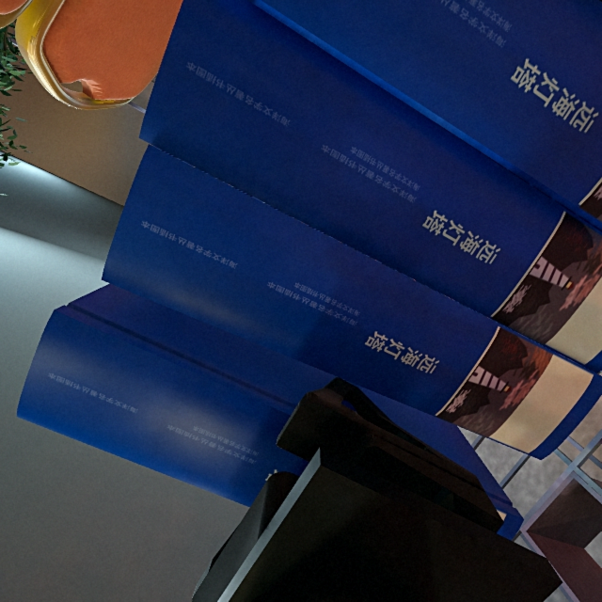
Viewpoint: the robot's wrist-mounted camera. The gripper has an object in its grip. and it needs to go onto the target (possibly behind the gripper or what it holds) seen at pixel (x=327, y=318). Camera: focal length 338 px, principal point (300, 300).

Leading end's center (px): (309, 346)
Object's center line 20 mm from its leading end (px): (294, 372)
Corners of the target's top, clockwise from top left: (99, 280), (192, 228), (414, 332), (542, 461)
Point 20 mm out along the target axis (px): (313, 344)
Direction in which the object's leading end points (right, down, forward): [0.47, -0.84, -0.25]
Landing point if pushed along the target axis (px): (323, 321)
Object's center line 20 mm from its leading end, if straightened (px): (294, 373)

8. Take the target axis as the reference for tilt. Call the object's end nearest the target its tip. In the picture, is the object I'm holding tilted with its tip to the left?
No

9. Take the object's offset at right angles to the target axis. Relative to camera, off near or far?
Near

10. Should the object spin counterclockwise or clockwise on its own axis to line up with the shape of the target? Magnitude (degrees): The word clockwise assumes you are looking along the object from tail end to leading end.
4° clockwise
